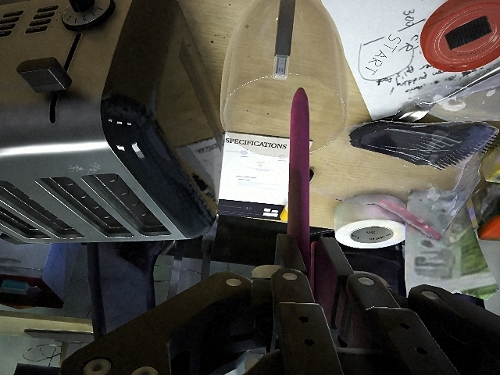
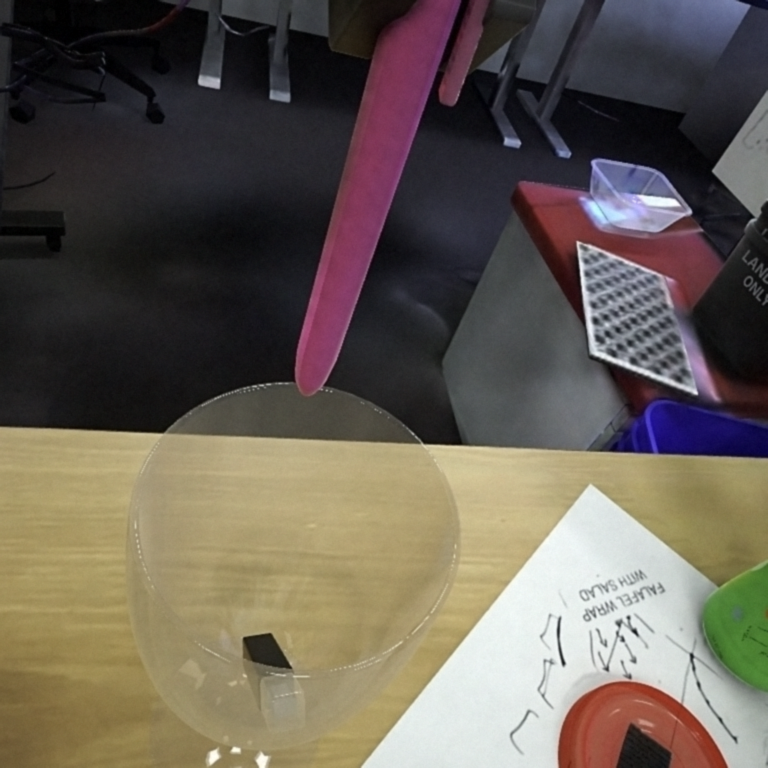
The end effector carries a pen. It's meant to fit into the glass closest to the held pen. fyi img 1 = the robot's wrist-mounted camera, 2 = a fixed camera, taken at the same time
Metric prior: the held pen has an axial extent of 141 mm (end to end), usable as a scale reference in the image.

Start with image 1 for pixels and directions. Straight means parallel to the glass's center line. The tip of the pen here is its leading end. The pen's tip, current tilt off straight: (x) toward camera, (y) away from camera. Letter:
x
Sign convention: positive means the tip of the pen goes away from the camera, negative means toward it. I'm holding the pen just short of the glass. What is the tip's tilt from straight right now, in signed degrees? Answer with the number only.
-5
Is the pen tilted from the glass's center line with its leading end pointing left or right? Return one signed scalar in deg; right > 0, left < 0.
1
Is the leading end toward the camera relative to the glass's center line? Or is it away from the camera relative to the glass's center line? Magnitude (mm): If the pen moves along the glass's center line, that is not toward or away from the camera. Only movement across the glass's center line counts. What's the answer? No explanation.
31 mm toward
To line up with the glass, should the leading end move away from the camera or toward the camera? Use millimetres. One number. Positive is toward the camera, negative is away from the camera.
-31
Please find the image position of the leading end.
[300, 88]
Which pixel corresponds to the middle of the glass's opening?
[283, 121]
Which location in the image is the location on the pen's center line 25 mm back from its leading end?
[300, 126]
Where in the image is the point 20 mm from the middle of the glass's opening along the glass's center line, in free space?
[282, 147]
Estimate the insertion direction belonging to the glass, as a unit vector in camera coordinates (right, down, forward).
[0.06, -0.86, 0.50]
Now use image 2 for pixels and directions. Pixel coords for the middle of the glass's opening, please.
[306, 504]
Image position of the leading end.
[306, 393]
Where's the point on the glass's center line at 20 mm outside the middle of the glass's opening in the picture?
[321, 456]
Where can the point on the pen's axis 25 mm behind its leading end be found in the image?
[324, 332]
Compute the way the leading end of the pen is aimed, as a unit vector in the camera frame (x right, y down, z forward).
[-0.27, 0.59, 0.76]
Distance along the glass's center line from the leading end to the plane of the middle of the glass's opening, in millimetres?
3 mm
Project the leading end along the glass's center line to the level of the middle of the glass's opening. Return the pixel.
[304, 399]
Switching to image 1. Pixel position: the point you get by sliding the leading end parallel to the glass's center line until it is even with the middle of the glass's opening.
[300, 84]
